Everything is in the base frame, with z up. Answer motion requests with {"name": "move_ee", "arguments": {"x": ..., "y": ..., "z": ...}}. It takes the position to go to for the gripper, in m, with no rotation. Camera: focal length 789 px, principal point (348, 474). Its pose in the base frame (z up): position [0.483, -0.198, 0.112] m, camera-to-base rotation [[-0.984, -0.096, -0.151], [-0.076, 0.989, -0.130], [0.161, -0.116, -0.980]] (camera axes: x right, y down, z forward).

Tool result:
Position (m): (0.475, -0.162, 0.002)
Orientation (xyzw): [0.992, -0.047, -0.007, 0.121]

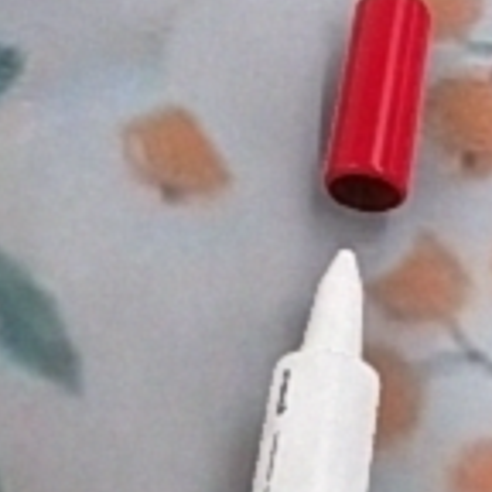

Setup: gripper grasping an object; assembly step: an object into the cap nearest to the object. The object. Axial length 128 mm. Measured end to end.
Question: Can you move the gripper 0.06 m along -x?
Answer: {"name": "move_ee", "arguments": {"x": 0.415, "y": -0.162, "z": 0.002}}
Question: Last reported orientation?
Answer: [0.992, -0.047, -0.007, 0.121]
